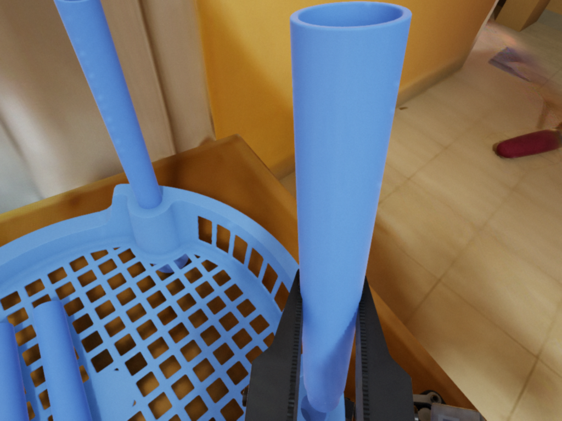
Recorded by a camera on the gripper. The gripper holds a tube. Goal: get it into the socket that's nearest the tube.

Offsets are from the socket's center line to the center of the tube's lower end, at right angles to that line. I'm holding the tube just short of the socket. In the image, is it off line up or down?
up
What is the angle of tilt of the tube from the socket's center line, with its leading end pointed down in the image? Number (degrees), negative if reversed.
+10
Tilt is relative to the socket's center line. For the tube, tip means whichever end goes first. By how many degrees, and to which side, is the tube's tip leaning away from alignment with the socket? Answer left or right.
8 degrees, right
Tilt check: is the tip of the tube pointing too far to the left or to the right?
right
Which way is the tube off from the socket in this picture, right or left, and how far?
Left, 1 mm
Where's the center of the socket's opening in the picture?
[315, 407]
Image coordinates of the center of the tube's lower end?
[323, 394]
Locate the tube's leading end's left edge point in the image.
[307, 395]
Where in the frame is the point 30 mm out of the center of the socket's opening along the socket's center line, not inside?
[324, 400]
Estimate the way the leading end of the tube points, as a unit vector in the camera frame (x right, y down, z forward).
[0.06, 0.74, 0.67]
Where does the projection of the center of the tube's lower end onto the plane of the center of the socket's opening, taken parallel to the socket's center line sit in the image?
[313, 403]
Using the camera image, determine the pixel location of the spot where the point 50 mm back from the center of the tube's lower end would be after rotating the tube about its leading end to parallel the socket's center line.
[345, 375]
